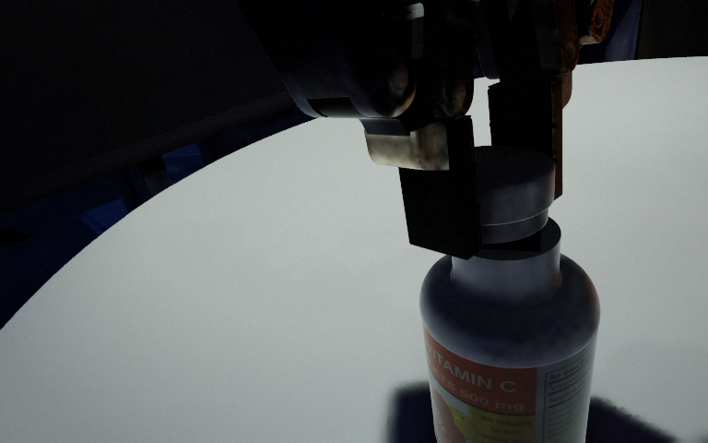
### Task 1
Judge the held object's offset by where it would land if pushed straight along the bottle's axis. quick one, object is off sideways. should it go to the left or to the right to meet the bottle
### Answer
to the right
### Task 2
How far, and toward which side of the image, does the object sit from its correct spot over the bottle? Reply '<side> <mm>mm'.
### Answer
left 5mm
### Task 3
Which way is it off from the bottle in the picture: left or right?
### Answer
Left
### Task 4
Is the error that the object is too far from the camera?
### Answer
Yes
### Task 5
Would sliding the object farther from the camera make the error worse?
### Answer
Yes
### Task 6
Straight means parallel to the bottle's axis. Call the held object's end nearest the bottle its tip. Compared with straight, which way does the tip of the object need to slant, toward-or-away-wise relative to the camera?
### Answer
Away from the camera
